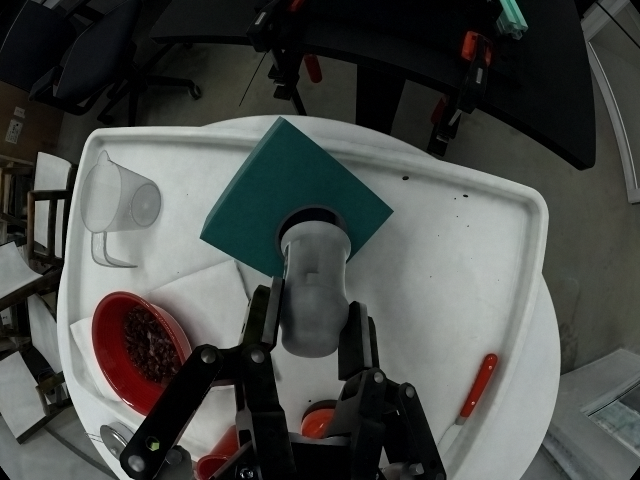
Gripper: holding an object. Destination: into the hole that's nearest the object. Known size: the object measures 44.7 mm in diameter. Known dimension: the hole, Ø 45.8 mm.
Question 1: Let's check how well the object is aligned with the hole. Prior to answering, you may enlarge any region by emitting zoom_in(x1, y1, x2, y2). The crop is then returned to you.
zoom_in(170, 190, 380, 400)
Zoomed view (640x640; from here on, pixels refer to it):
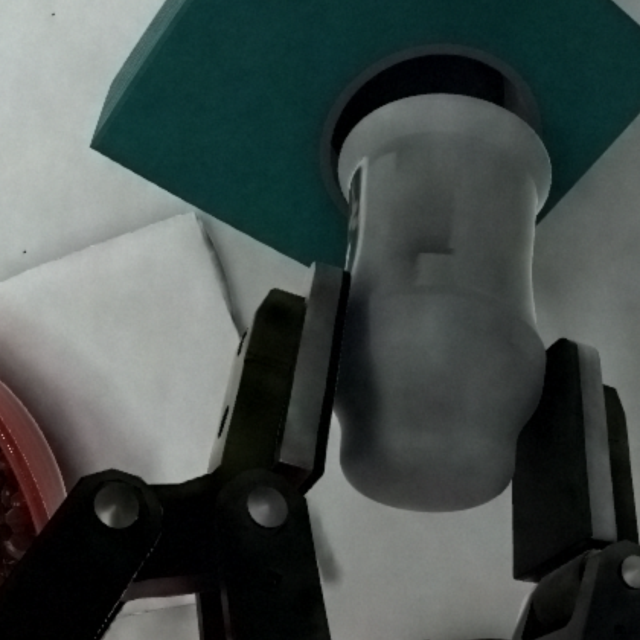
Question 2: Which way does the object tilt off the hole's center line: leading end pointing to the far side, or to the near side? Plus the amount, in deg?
near side, 9°
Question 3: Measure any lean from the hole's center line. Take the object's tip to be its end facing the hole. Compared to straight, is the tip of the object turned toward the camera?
Yes
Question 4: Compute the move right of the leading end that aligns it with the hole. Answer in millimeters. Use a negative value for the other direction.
0
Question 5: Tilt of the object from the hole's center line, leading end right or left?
right
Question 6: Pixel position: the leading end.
[444, 172]
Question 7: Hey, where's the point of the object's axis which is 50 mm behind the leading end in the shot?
[432, 380]
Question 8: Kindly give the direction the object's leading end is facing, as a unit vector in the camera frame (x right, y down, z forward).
[0.03, -0.70, 0.72]
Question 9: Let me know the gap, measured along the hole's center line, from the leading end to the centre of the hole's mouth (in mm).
10 mm
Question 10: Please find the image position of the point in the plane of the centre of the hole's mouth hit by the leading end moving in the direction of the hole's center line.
[434, 149]
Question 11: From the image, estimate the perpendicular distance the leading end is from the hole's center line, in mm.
0 mm
